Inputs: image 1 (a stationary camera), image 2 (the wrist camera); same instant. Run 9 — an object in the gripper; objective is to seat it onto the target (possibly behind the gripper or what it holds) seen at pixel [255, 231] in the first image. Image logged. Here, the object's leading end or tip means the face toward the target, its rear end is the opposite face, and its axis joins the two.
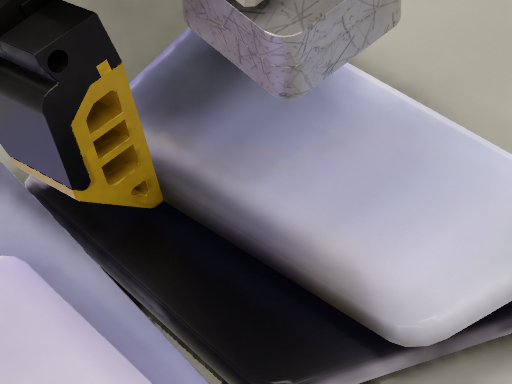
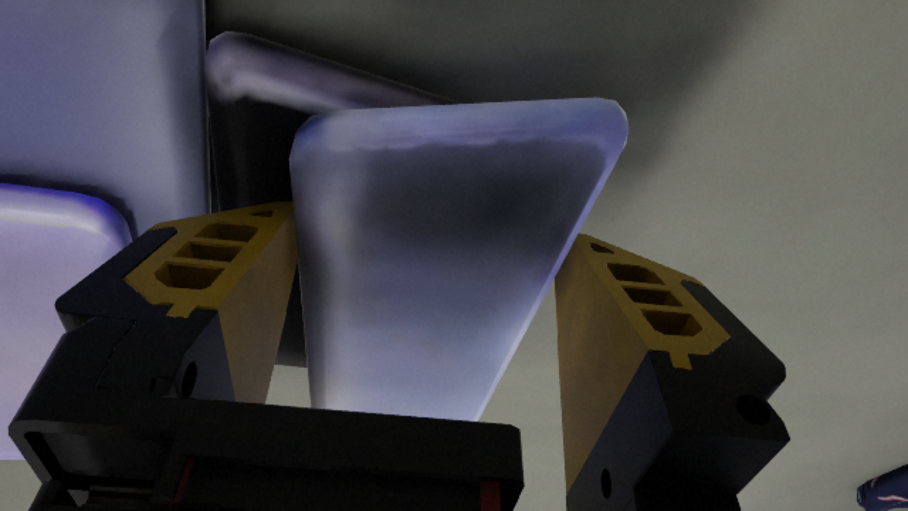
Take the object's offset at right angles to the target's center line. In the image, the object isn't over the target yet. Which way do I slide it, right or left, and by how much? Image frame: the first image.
Left, 16.3 mm

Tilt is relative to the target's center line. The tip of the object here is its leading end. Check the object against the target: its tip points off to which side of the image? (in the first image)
Right

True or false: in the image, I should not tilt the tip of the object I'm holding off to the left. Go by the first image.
False

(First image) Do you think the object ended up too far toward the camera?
No

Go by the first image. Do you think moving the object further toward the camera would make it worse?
No

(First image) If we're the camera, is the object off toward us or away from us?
away from us

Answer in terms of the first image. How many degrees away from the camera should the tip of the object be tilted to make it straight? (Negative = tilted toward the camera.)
-4°

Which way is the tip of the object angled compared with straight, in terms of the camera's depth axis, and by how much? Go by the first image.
Away from the camera, 4°
